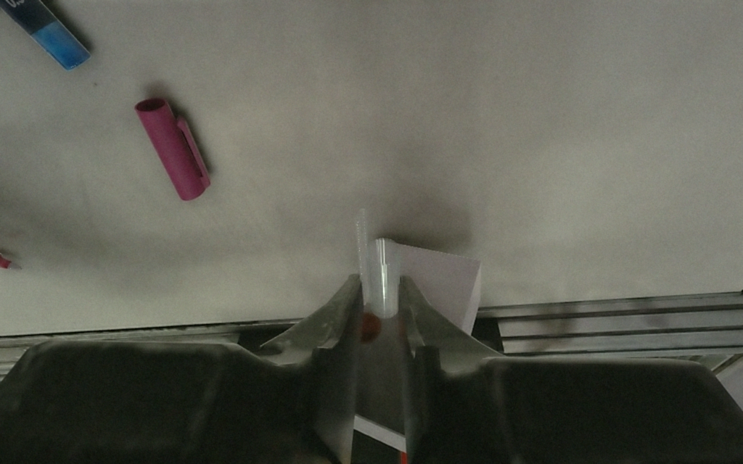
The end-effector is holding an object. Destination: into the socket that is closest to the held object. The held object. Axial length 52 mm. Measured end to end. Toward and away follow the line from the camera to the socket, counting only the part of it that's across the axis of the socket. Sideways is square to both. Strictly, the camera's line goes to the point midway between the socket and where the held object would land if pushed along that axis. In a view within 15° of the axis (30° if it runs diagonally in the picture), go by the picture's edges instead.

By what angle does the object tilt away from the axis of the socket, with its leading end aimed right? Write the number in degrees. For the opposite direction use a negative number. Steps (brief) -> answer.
Leading end at (381, 304)
50 mm back along its center line: (377, 221)
If it were straight, that would be at (351, 224)
The difference has a component of 24.7 px right
At about 3.12 px/mm, that's 24.7 / 3.12 = 7.9 mm
Its rear end leans asin(7.9 / 50) = 9° that way, so its leading end points left
So: -9
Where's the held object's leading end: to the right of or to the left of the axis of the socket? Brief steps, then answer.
Leading end at (381, 304), socket at (360, 326)
Gap along the axis ≈ 9.2 mm
Pushed straight in, it lands at (385, 315)
Its miss has a component of 27.2 px right
Scale that way ≈ 2.28 px/mm
Offset = 27.2 / 2.28 = 11.9 mm
So: Right
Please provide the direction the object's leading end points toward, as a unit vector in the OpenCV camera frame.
[0.04, 0.68, 0.73]
